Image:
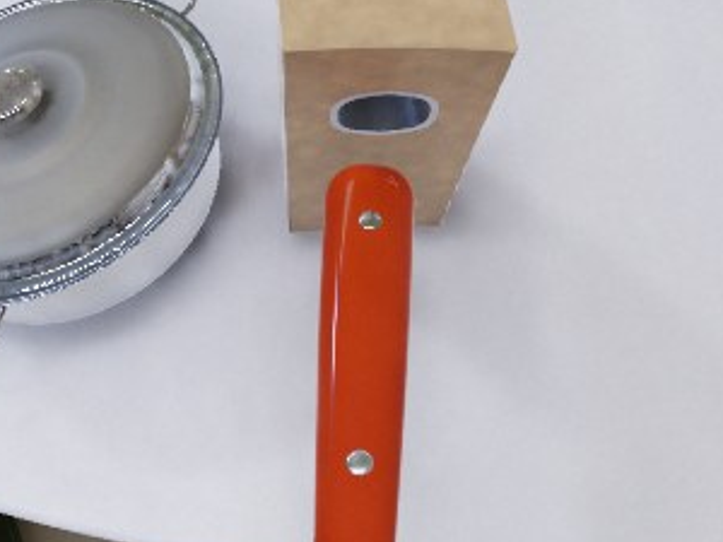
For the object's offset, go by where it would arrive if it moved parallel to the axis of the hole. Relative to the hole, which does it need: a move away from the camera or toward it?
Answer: toward

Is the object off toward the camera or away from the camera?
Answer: away from the camera

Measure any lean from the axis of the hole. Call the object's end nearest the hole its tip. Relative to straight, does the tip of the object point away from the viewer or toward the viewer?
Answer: away

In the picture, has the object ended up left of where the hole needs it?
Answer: Yes

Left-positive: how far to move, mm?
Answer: -4.2 mm

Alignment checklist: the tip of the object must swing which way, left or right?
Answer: left

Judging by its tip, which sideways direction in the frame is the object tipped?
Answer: Right

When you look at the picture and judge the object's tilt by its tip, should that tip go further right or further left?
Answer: The tip should go further left.
